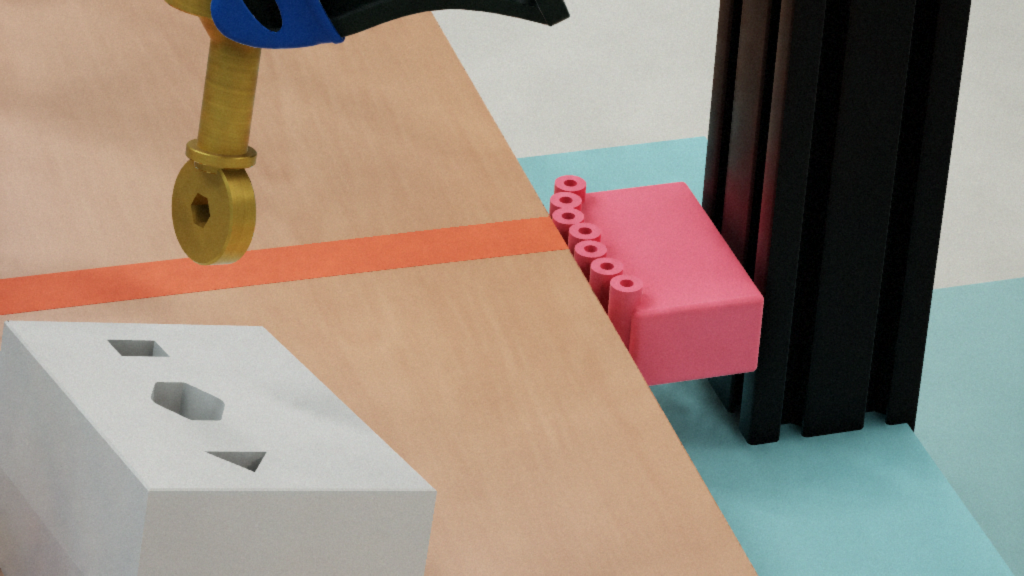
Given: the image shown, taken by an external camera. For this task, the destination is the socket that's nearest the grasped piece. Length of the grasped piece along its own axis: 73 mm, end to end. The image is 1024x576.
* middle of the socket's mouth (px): (187, 401)
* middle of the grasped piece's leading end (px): (206, 262)
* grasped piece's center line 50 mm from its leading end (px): (232, 73)
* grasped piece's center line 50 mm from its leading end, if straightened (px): (232, 72)
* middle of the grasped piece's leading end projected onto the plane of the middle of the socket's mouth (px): (189, 388)

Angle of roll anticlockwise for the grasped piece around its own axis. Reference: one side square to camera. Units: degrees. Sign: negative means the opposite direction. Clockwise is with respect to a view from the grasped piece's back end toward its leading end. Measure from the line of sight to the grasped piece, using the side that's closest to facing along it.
35

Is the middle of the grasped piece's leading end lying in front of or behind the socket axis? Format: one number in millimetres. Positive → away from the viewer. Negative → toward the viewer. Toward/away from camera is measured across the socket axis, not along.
10.7
